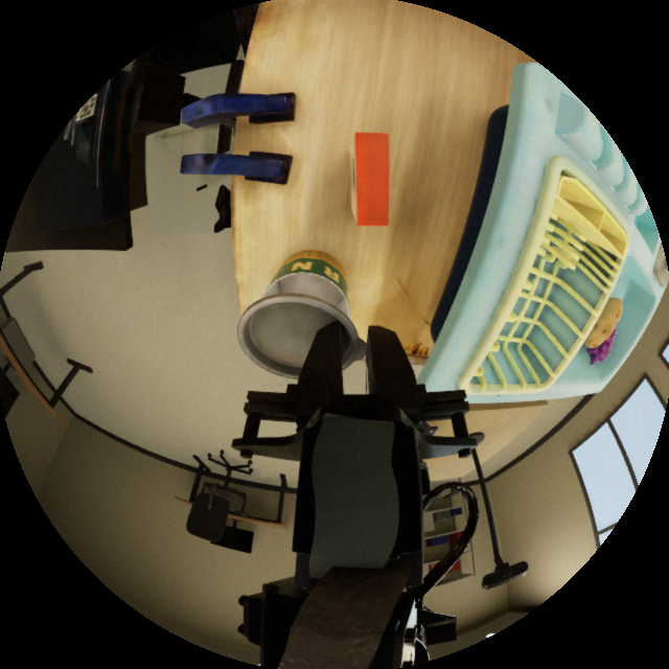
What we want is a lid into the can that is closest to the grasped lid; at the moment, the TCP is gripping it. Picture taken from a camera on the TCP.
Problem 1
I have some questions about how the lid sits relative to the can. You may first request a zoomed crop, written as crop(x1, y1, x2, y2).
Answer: crop(200, 200, 450, 450)
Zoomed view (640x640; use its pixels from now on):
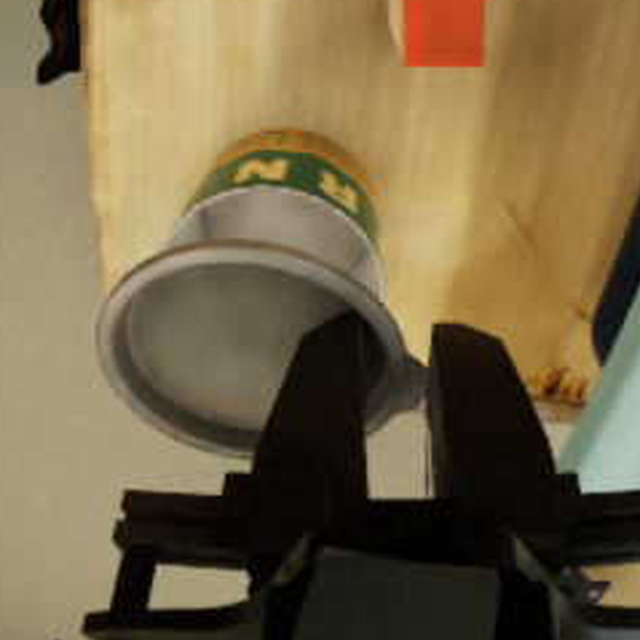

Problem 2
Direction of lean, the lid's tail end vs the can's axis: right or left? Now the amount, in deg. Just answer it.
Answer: Right, 2 degrees

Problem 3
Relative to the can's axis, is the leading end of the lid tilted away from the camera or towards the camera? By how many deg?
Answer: Towards, 8 degrees

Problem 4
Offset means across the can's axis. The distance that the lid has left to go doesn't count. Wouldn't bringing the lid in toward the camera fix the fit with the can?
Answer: No

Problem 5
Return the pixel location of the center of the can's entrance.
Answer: (269,292)

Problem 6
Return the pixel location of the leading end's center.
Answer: (253,346)

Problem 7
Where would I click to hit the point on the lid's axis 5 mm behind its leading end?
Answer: (250,363)

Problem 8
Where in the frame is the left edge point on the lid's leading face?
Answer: (125,319)

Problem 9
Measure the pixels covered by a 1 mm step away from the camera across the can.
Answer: 3.0

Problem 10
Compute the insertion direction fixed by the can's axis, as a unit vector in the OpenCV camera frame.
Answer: [0.02, -0.62, 0.78]

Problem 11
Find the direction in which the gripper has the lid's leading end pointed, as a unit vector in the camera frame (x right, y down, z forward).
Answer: [0.03, -0.72, 0.69]

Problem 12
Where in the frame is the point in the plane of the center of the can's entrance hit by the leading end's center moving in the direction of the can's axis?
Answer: (274,260)
